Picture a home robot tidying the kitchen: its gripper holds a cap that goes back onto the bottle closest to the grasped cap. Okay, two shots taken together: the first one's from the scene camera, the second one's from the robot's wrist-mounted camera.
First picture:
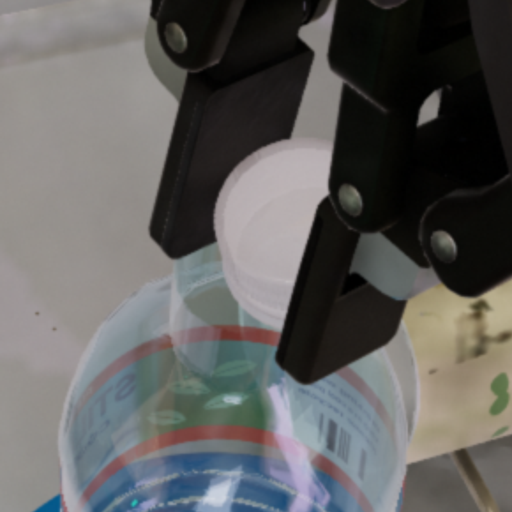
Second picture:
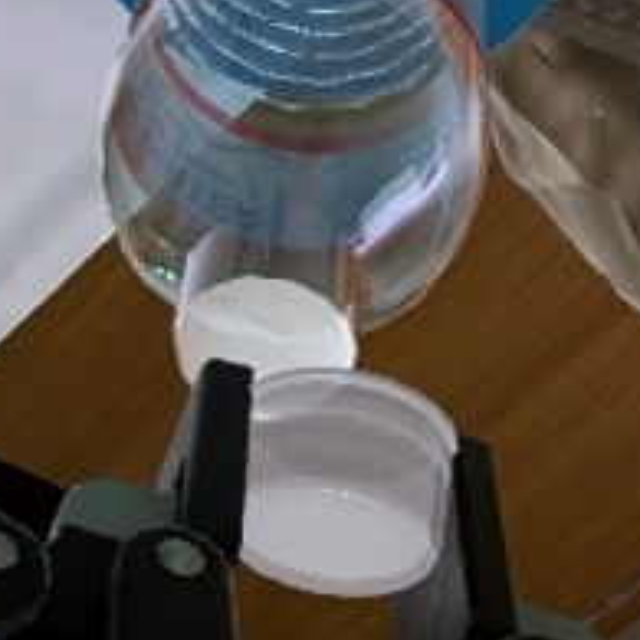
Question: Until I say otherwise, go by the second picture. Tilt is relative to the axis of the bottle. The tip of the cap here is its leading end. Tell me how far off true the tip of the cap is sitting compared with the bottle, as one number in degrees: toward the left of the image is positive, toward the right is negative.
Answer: -3°
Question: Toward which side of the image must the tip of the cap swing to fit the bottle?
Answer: Left
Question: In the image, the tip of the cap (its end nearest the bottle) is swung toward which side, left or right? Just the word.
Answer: right
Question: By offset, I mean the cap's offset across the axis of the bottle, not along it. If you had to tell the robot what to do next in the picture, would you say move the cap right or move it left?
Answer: I'd say move it left.
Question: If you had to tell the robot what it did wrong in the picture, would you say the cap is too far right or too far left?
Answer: I'd say it's too far right.
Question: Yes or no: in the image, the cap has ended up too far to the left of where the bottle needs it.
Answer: No
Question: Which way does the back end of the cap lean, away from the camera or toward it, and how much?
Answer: Away from the camera, 15 degrees.
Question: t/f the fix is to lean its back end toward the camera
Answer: true
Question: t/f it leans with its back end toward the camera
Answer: false
